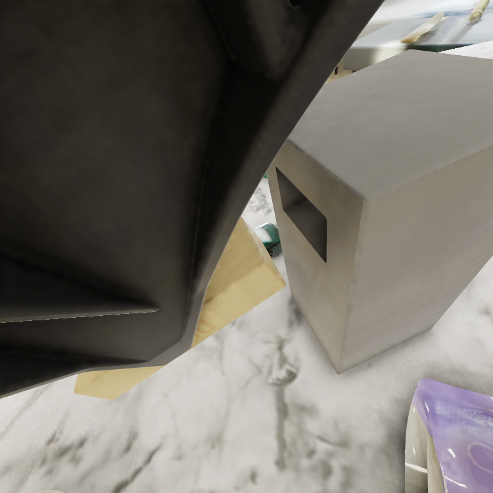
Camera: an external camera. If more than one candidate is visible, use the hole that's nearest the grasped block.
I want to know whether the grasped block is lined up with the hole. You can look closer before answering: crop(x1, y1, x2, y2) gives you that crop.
crop(110, 120, 340, 350)
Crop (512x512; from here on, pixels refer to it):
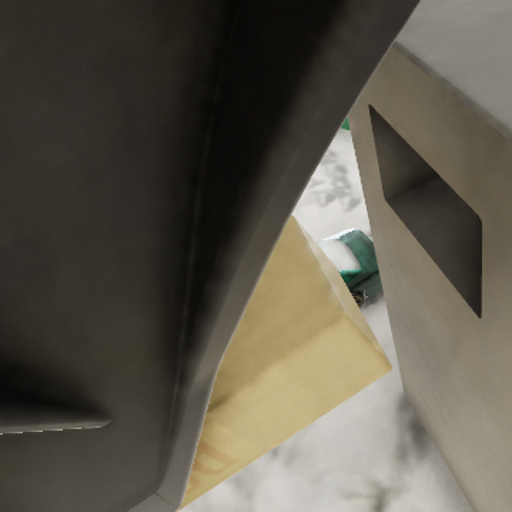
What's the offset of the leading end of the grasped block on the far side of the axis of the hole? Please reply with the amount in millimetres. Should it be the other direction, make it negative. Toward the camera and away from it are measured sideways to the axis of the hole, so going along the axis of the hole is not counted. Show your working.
Leading end at [340, 286], hole at [422, 206]
Gap along the axis ≈ 13.3 mm
Pushed straight in, it lands at [421, 249]
Its miss has a component of 17.9 px away from the camera
Scale that way ≈ 2.13 px/mm
Offset = 17.9 / 2.13 = 8.4 mm
=> 8.4
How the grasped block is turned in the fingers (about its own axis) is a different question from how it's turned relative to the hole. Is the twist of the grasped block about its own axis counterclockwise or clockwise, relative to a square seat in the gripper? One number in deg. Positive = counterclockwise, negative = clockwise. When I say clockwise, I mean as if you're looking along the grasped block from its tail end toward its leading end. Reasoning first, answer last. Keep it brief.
Across its leading end, its midline runs from [315, 256] to [362, 312]
Square in the fingers, that would run from [317, 261] to [359, 308]
So it's rolled about 8° counterclockwise
=> 8
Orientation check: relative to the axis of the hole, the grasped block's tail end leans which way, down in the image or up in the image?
Down
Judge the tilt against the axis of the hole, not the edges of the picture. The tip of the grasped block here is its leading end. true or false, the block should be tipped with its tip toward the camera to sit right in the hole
false
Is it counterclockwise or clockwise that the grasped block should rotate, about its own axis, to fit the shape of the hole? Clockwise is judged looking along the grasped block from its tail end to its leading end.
Clockwise
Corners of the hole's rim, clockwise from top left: [367, 101], [482, 219], [481, 321], [384, 198]
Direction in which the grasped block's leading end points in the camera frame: [0.81, -0.57, -0.15]
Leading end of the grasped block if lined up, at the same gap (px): [331, 247]
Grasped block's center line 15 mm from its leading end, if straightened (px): [246, 328]
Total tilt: 16 degrees
